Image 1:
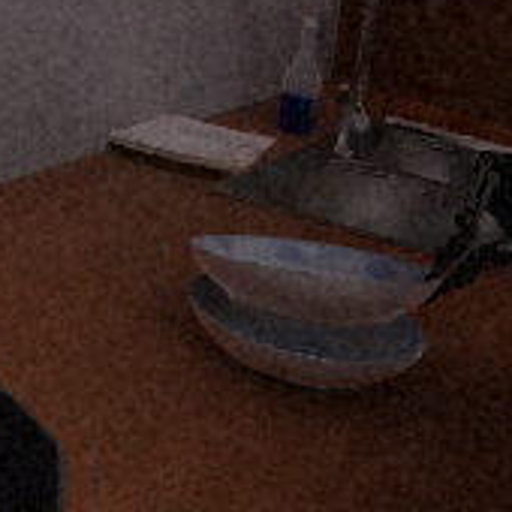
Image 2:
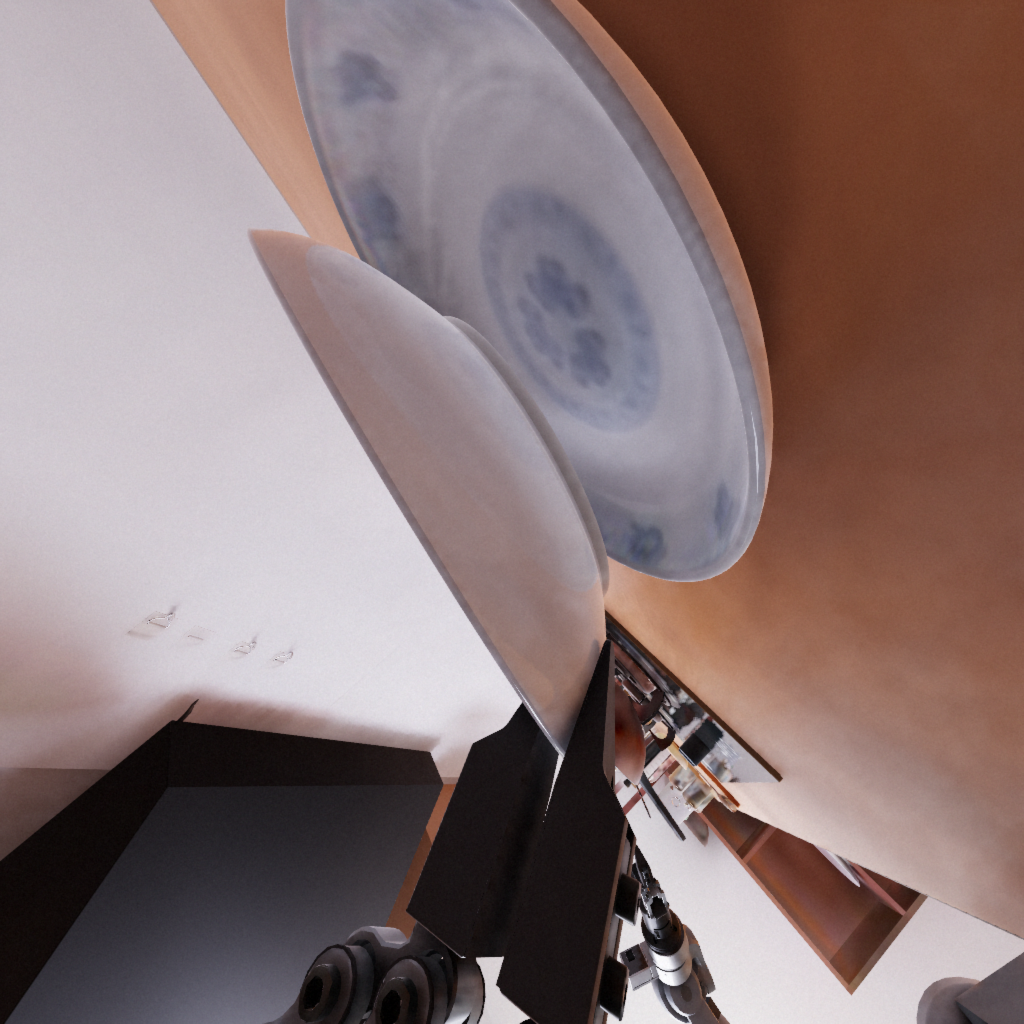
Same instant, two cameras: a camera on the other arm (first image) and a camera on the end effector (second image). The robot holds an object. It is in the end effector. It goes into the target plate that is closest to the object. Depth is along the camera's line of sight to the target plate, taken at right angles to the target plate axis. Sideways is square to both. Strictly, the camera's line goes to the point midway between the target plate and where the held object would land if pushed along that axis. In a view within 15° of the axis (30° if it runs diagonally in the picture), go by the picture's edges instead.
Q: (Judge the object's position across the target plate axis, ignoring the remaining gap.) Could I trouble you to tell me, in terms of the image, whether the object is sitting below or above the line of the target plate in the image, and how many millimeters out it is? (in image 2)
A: Below, 30.5 mm

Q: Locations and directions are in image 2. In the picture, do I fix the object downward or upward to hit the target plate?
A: Fix it upward in the picture.

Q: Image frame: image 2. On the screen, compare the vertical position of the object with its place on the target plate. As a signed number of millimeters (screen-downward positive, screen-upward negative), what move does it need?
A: -30.5 mm

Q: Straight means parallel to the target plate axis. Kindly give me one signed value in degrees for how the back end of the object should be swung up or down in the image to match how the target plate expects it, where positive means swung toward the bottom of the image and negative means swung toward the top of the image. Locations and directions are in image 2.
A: +10°

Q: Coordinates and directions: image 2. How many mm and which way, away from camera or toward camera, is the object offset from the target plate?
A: 14.3 mm away from the camera.
